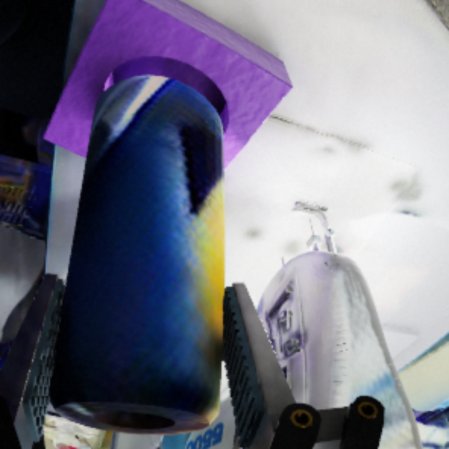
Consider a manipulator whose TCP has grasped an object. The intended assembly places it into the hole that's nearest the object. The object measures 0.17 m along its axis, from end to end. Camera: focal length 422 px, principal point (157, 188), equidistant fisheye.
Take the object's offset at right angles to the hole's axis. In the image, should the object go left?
No
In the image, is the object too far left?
Yes
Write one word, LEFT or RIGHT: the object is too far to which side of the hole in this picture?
LEFT
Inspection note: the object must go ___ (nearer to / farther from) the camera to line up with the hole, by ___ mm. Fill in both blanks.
Nearer to, 4.5 mm
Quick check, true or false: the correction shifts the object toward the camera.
True
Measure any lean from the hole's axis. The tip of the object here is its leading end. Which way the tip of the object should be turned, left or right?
It should be turned to the right.
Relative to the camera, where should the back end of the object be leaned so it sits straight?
Toward the camera
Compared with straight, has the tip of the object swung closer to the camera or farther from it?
closer
